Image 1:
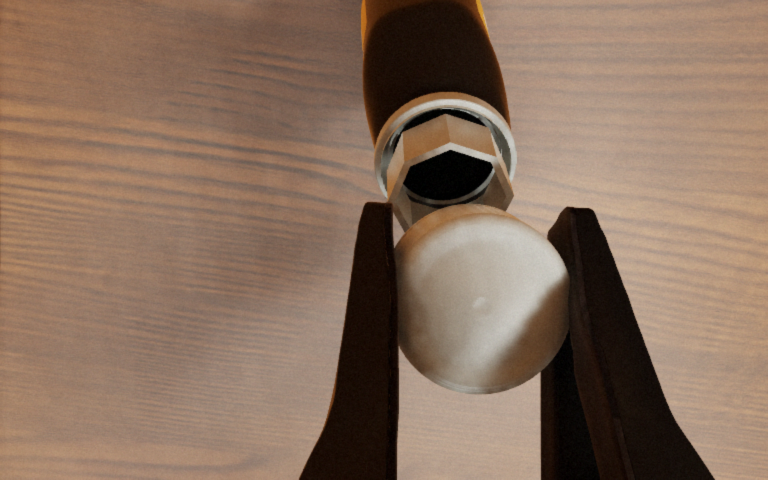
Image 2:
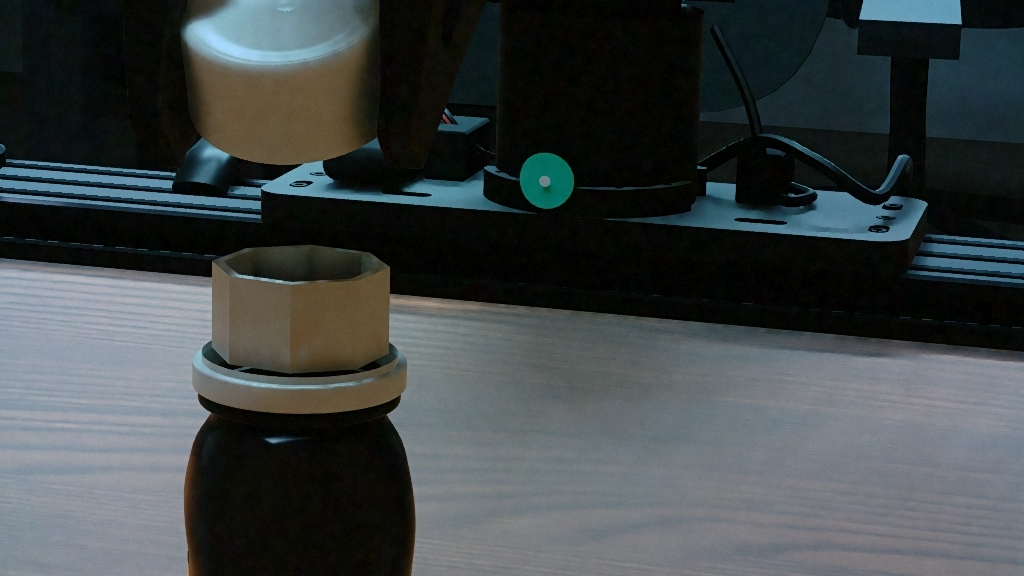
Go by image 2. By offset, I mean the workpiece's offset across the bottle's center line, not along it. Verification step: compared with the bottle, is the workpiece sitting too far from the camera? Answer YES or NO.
YES
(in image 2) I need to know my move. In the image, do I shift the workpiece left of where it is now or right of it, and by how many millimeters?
Right of it, 0.7 mm
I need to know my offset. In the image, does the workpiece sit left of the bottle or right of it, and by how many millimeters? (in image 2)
Left of it, 0.7 mm
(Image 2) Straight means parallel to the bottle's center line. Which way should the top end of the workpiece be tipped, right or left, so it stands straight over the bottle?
It should be tipped right.
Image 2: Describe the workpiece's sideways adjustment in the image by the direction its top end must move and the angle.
Right, 6°
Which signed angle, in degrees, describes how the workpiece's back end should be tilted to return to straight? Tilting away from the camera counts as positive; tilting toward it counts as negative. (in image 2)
+27°
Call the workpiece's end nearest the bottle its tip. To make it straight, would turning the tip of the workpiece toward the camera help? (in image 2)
Yes
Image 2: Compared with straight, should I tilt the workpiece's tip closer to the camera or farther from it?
Closer to the camera.
